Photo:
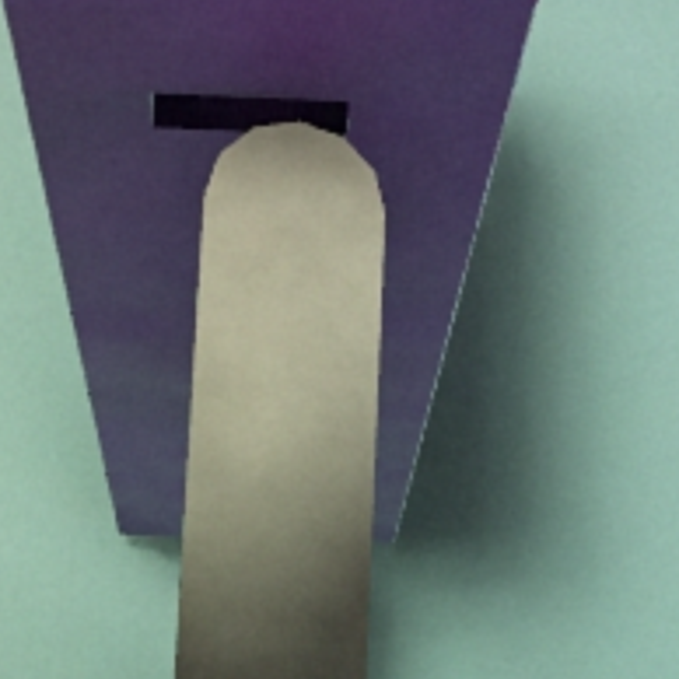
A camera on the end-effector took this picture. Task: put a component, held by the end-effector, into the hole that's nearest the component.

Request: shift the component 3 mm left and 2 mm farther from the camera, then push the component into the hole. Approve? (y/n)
No. Turn the component 5° counterclockwise, as seen from its back end. Then make that move, and guide it straight in.

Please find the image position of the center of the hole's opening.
(249, 114)

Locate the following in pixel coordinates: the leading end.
(297, 132)

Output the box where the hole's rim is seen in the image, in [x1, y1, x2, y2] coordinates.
[149, 92, 349, 136]

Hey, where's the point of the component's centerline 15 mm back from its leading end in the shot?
(284, 392)

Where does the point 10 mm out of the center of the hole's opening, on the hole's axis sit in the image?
(244, 283)

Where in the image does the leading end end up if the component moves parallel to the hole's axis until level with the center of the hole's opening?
(298, 95)

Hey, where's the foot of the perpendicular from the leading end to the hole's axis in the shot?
(248, 151)

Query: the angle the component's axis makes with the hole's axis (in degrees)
2

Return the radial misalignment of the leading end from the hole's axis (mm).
3
